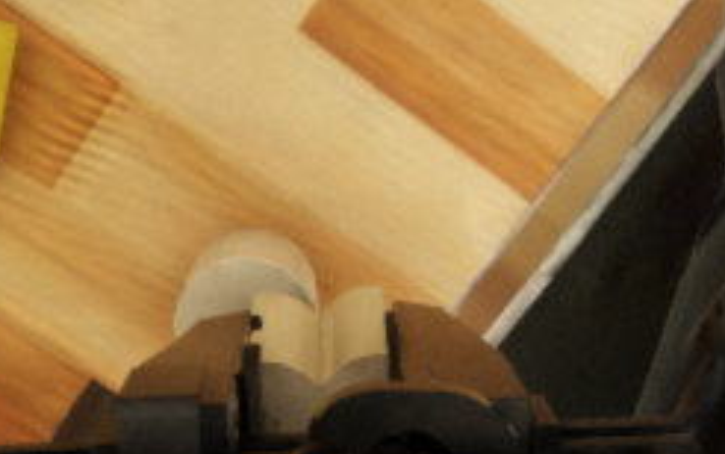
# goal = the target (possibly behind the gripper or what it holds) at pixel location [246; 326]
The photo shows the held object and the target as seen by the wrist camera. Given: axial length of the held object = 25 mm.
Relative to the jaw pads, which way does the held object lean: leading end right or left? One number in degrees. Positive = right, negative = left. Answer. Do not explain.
0
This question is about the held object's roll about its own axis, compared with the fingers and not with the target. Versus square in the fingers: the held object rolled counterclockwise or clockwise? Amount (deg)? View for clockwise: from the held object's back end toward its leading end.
2° counterclockwise
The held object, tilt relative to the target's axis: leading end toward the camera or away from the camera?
Toward
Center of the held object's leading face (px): (321, 347)
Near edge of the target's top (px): (249, 256)
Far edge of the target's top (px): (242, 395)
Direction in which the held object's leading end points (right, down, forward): [-0.03, -0.42, 0.91]
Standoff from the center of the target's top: 13.7 mm
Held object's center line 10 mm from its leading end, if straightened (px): (322, 364)
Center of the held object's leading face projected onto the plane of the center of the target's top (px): (320, 326)
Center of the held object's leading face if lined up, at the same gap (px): (242, 347)
